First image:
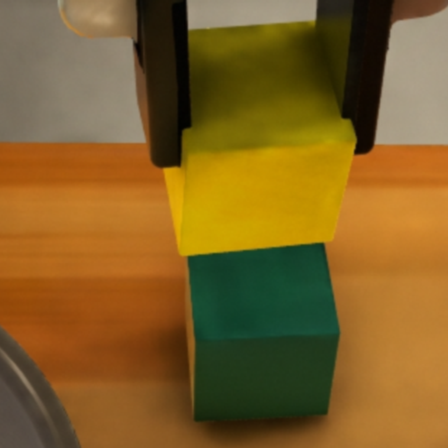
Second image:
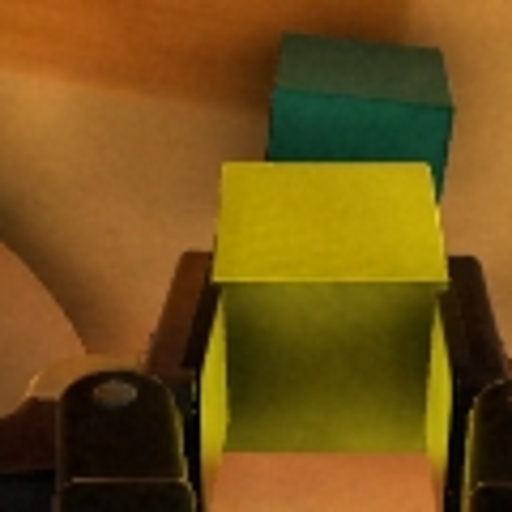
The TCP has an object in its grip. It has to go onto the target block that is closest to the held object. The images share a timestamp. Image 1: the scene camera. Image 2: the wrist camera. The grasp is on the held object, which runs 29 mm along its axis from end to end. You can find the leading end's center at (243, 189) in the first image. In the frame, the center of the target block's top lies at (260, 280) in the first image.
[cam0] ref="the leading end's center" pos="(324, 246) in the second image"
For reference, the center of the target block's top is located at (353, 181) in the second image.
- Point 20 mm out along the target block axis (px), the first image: (265, 213)
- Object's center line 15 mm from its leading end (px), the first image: (250, 137)
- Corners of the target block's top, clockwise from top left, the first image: (184, 230), (322, 225), (342, 334), (194, 341)
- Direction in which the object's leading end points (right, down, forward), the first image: [-0.06, 0.57, 0.82]
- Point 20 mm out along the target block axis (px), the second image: (354, 237)
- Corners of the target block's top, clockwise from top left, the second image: (272, 87), (457, 107), (431, 269), (254, 251)
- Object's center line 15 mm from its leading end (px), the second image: (326, 307)
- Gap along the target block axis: 26.0 mm
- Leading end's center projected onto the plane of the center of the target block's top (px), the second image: (326, 172)
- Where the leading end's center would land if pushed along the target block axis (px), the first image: (238, 277)
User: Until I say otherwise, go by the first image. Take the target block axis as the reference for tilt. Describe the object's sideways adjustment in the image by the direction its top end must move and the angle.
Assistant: Left, 3.1°
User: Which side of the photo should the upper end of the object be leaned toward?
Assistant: The left.
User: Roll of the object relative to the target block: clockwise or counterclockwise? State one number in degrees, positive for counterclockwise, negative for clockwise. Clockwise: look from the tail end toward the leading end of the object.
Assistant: 5.5
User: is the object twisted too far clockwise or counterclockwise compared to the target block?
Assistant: counterclockwise
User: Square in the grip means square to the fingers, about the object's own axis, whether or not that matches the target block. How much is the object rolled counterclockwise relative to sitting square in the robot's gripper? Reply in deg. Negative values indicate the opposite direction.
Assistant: 0.4
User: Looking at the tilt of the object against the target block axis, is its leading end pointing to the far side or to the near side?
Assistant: Far side
